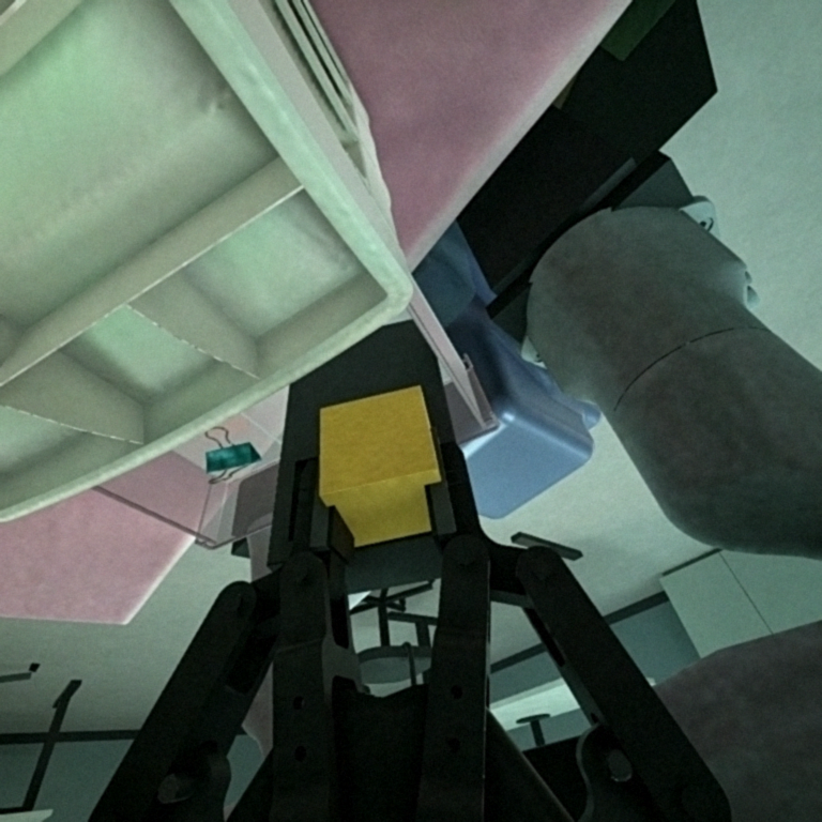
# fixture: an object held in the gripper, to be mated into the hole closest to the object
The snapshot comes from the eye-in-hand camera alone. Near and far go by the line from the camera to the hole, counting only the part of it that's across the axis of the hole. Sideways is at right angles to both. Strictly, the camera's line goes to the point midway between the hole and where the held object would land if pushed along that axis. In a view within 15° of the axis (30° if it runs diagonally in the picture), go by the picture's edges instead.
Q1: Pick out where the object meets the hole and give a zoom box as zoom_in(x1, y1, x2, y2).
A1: zoom_in(180, 260, 590, 670)
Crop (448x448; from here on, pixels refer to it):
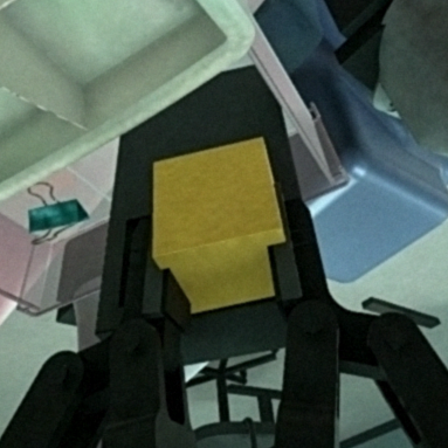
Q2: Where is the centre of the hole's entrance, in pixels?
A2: x=171, y=250
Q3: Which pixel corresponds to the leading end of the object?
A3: x=237, y=255
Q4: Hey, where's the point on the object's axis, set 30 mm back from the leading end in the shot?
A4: x=216, y=202
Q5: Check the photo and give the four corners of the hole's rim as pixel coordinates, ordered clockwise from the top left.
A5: x=126, y=219, x=218, y=201, x=224, y=287, x=118, y=307
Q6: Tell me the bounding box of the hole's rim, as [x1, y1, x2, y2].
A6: [118, 201, 224, 307]
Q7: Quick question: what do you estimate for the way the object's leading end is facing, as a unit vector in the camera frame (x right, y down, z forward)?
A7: [0.19, 0.65, 0.73]
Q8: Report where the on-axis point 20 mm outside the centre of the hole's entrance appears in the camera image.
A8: x=152, y=219
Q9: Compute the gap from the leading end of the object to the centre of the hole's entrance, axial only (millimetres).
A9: 2.5 mm
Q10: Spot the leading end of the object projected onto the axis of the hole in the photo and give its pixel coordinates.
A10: x=169, y=247
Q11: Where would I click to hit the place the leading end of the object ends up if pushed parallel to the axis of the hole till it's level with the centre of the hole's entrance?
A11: x=239, y=259
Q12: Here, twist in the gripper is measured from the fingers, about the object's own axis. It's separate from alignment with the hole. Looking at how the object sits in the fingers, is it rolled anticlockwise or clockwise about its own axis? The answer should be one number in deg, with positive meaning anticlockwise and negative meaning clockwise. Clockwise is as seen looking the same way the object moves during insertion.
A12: +6
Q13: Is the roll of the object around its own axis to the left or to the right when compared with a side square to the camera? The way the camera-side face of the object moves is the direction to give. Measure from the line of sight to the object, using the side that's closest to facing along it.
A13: Left
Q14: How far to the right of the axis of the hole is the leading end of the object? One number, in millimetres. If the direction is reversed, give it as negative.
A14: +19.7
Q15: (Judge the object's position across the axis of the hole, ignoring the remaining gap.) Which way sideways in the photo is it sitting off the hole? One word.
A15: right
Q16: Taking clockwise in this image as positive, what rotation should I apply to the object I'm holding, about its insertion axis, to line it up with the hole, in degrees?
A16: +2°
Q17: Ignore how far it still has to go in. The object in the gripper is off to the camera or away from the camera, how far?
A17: To the camera, 16.8 mm.
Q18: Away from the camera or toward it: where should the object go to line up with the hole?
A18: Away from it
